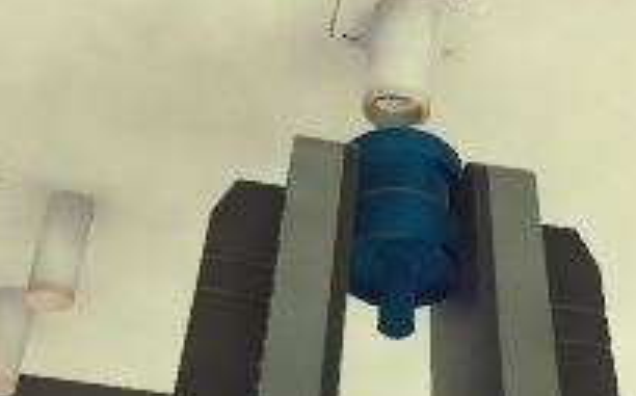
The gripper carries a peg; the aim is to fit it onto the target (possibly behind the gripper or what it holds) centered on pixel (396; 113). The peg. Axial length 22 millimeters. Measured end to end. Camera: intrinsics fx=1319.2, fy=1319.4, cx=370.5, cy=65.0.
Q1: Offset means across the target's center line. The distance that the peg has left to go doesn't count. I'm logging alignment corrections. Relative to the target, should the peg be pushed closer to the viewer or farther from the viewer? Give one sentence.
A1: It should be pushed farther from the viewer.
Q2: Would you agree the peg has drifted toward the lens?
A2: Yes
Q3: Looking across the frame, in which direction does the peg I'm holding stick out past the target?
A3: To the right.
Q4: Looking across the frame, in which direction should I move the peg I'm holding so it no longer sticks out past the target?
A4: To the left.
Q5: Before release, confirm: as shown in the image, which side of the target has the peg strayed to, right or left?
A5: Right
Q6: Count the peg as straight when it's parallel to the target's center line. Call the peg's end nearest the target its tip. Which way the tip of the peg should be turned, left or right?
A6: It should be turned to the right.
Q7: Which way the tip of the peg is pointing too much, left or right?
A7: It points too much to the left.
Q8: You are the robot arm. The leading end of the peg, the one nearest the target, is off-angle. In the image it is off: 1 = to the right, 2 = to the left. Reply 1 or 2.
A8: 2
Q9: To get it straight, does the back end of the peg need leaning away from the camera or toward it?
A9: Away from the camera
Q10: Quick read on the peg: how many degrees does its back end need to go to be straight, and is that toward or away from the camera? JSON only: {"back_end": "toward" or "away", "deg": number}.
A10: {"back_end": "away", "deg": 9}
